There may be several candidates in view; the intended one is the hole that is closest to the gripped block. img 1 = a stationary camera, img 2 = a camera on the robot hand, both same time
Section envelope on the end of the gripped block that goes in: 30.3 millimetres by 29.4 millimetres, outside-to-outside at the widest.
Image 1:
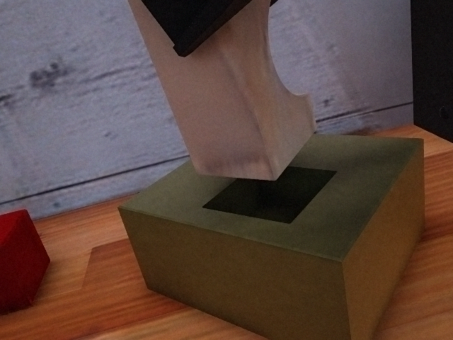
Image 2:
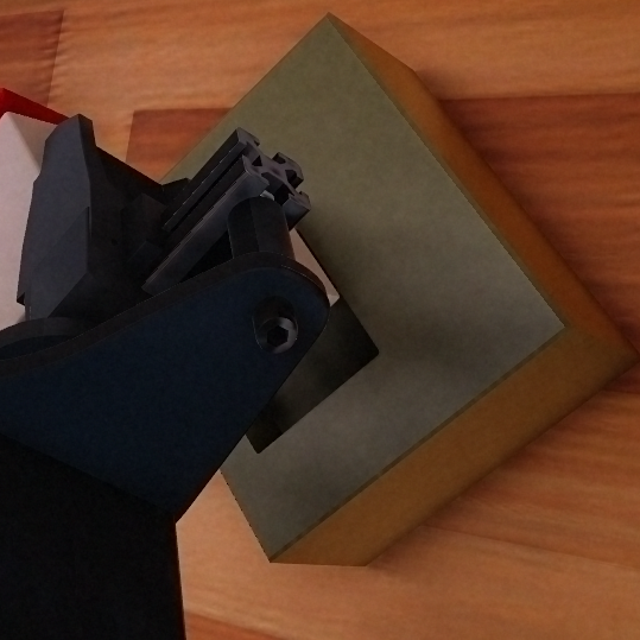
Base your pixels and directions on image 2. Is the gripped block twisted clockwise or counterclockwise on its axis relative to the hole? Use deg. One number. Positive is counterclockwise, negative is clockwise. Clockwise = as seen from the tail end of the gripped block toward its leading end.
1
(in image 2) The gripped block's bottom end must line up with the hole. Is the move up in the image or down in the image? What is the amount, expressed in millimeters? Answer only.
7.5 mm down
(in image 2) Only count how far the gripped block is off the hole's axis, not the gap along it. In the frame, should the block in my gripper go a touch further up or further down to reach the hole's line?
down
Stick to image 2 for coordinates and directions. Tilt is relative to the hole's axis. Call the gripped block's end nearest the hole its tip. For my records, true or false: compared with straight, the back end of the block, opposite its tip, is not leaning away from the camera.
False
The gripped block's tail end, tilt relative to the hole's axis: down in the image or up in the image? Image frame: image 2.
Down
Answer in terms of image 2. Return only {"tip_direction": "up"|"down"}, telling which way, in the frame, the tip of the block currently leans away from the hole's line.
{"tip_direction": "up"}
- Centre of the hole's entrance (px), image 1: [270, 189]
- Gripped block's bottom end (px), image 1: [257, 152]
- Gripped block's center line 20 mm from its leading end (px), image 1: [239, 96]
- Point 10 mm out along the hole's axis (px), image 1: [264, 160]
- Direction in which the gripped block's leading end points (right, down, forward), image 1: [0.30, 0.82, 0.48]
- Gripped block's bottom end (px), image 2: [252, 292]
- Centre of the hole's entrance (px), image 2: [276, 341]
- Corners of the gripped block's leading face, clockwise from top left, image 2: [265, 182], [342, 296], [238, 403], [172, 289]
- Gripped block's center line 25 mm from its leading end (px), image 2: [158, 277]
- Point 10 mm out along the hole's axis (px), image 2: [247, 333]
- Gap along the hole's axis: 10.1 mm
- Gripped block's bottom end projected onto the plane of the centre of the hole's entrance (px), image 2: [280, 302]
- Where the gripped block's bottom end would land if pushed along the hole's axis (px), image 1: [263, 179]
